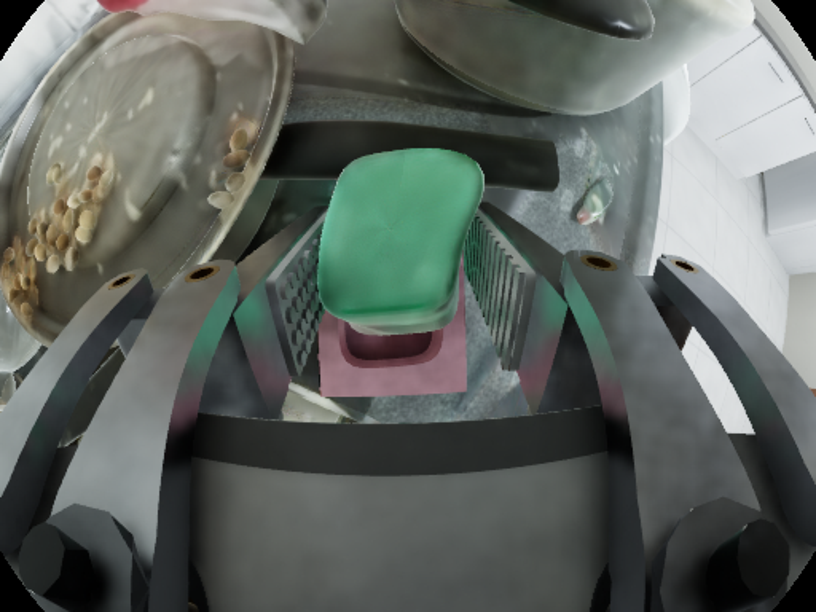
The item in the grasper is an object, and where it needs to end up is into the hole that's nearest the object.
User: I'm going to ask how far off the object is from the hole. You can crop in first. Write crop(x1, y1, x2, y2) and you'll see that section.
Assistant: crop(220, 140, 550, 470)
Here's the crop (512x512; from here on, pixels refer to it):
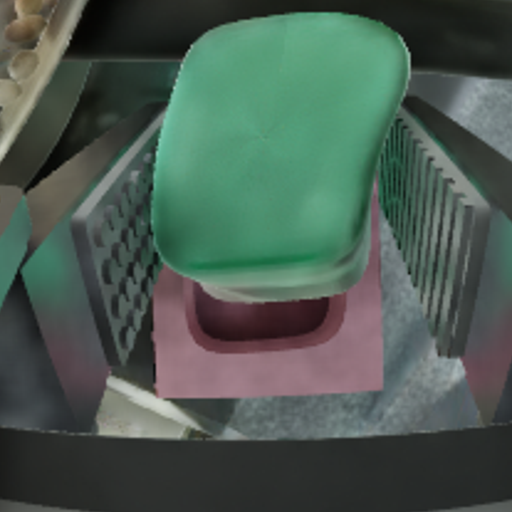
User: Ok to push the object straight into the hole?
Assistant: No. Tilt the object's tail end 5 degrees right and 4 degrees down in the image, pivoting on its leading end. Move the object 2.6 mm left and 12.5 mm down in the image. Then slide it straight in.
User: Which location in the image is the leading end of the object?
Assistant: (282, 198)
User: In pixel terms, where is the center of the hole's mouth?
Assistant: (266, 256)
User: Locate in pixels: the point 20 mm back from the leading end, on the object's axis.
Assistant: (281, 175)
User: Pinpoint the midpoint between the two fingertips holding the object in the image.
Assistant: (283, 152)
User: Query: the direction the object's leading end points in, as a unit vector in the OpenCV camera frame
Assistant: [-0.01, 0.11, 0.99]
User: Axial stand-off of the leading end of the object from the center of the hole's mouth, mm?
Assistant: Can't tell exactly when looking along the axis: probably 11 to 25 mm. A look from the side would settle it.
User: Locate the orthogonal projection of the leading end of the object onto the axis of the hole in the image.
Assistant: (270, 253)
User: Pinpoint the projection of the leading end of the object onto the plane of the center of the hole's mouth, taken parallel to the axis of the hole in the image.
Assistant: (276, 209)
